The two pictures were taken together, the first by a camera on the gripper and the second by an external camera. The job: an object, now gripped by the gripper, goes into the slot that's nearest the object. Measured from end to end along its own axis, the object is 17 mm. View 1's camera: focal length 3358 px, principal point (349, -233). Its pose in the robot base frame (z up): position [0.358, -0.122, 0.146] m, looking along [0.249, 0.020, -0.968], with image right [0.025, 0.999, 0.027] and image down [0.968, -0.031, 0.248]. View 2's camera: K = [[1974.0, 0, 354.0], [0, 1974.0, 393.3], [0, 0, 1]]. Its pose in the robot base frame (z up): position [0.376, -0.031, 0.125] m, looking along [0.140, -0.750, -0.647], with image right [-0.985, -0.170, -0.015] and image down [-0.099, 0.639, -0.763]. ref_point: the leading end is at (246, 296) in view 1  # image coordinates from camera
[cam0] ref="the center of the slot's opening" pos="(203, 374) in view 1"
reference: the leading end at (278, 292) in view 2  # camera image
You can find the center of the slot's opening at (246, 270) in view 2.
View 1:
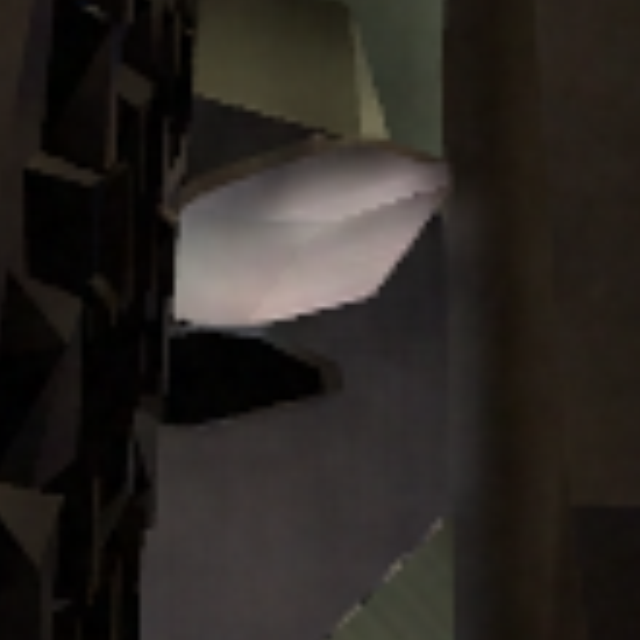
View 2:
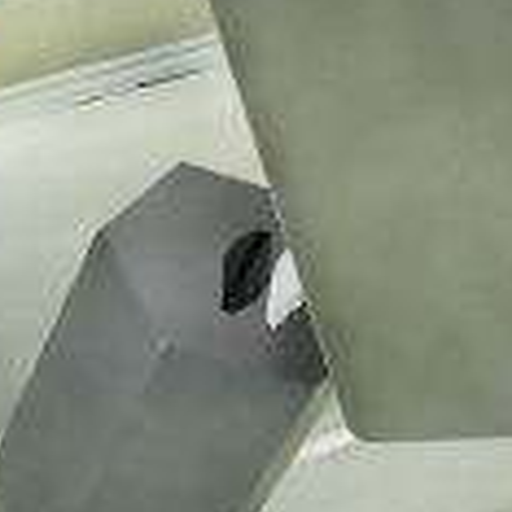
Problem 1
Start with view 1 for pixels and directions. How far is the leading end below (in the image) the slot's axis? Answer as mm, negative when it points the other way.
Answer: -2.3
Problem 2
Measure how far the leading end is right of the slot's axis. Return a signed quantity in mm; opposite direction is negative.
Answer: +1.2
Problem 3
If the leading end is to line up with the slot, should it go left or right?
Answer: left
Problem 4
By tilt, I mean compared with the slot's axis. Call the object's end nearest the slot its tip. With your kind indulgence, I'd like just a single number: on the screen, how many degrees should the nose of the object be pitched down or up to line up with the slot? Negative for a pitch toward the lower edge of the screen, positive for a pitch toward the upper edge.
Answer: +9°
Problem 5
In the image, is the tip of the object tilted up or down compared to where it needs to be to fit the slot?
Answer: down
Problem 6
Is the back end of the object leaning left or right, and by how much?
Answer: Right, 5°
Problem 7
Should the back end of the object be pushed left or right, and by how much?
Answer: Left, 5°
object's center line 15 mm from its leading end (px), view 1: (322, 183)
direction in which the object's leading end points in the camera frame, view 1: [-0.16, 0.34, 0.93]
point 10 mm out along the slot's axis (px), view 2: (309, 155)
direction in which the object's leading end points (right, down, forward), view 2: [-0.51, 0.47, 0.72]
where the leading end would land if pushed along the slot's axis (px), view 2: (274, 299)
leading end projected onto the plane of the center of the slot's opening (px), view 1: (245, 297)
